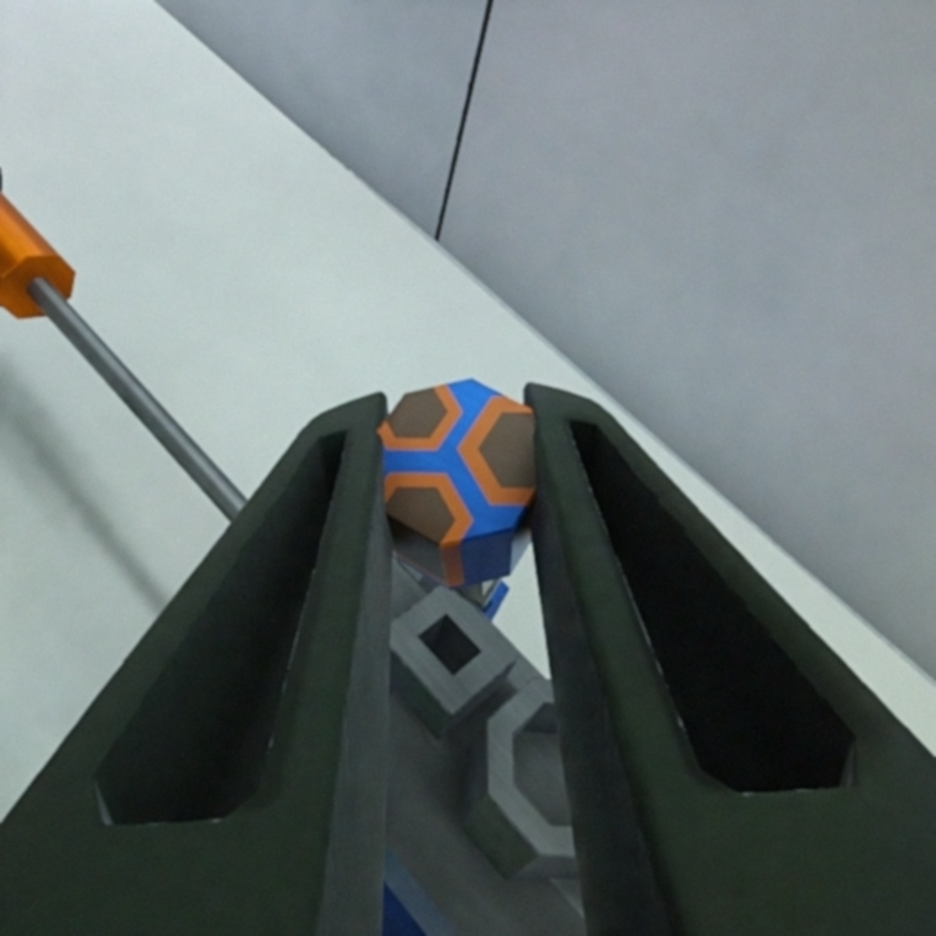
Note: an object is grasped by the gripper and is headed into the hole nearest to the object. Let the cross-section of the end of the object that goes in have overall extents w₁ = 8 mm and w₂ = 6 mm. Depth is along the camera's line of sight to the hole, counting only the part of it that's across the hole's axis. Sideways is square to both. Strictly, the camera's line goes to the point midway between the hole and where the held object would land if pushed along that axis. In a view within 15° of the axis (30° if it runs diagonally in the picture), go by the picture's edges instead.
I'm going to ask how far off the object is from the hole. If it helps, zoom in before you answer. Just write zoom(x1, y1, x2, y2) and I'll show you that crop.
zoom(300, 390, 660, 750)
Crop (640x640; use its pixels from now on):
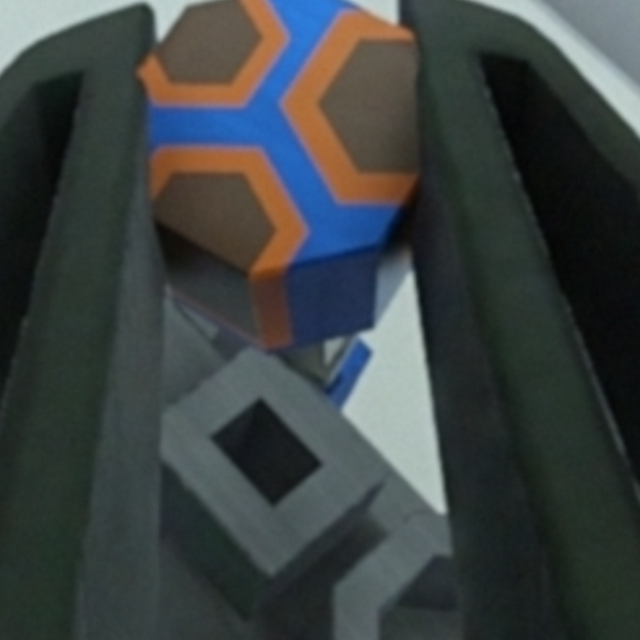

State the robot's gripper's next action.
Tilt the object's upper end 7° right and 19° away from the camera, pivoting on its lower end. Twist it 15° clockwise, as seen from its upper end. Shift the object 1.5 mm right and 0.9 mm away from the camera. Then guide it straight in.

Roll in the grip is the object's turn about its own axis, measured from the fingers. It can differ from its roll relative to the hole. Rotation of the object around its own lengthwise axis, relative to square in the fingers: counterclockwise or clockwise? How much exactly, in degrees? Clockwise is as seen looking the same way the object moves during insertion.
clockwise, 35°

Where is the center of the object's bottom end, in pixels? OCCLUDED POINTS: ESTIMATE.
(301, 334)

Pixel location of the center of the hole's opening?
(266, 450)

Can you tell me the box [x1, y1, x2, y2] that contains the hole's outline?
[207, 395, 325, 509]

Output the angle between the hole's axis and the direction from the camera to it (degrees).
27°

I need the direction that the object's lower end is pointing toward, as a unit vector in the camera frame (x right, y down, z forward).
[0.03, 0.39, 0.92]

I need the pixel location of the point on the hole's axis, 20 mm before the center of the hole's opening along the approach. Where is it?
(316, 346)

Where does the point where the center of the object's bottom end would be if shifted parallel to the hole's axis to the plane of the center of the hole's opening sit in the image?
(248, 451)

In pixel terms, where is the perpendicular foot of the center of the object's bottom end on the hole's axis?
(322, 333)

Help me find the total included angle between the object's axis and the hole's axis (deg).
20°
